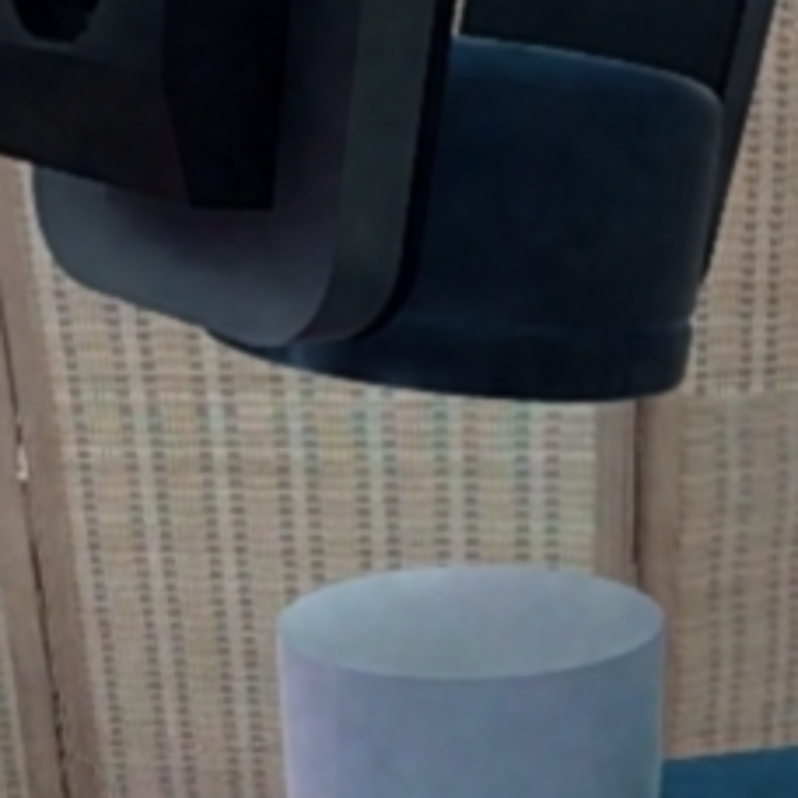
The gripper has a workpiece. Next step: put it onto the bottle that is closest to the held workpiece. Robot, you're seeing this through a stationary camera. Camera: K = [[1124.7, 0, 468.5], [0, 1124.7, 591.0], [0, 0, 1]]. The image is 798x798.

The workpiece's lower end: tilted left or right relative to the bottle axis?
left

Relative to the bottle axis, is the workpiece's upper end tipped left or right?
right

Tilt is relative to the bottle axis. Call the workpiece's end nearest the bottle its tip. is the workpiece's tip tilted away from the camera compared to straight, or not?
yes
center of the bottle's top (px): [469, 610]
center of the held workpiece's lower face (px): [445, 351]
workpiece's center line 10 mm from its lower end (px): [462, 193]
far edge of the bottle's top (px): [467, 562]
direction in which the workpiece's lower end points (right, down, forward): [-0.12, 0.93, 0.35]
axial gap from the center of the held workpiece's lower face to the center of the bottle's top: 17.8 mm
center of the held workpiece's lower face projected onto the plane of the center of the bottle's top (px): [449, 606]
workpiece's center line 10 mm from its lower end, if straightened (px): [442, 192]
